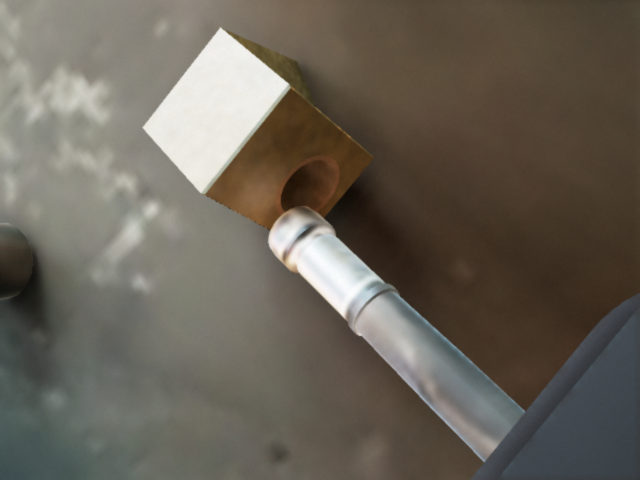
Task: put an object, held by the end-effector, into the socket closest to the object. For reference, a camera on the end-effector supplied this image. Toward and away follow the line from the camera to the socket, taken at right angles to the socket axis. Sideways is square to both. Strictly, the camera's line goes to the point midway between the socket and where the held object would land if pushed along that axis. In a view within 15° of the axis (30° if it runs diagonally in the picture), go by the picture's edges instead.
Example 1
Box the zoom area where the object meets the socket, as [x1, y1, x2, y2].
[140, 120, 450, 430]
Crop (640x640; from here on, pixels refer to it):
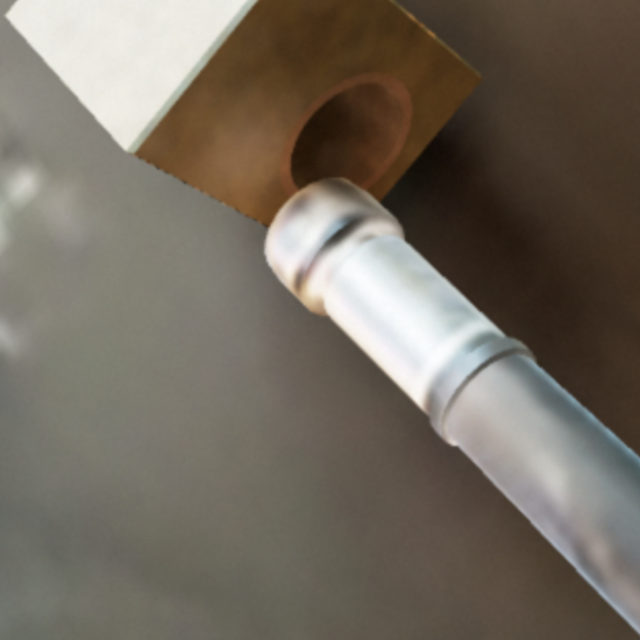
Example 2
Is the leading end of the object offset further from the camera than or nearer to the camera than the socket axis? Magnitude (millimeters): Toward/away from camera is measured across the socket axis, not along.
4 mm nearer
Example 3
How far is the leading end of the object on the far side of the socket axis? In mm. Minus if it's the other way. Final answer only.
-4
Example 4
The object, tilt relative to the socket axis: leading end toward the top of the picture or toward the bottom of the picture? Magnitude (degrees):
1° down
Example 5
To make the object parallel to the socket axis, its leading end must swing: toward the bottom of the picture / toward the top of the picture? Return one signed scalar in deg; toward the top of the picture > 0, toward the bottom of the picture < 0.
1
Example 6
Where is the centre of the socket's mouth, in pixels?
(347, 142)
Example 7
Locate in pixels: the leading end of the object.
(308, 221)
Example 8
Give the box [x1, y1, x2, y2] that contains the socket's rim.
[290, 83, 403, 199]
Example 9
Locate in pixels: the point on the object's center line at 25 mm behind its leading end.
(449, 358)
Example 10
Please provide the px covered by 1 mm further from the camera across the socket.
5.4
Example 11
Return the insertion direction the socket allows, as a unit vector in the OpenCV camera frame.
[-0.58, -0.58, 0.57]
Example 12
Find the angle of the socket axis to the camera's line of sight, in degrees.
52
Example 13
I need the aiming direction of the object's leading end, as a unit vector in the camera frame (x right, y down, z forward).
[-0.59, -0.56, 0.58]
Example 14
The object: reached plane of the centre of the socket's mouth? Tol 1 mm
no
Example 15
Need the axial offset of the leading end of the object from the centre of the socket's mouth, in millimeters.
7
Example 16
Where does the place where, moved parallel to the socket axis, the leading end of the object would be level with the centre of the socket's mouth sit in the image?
(274, 186)
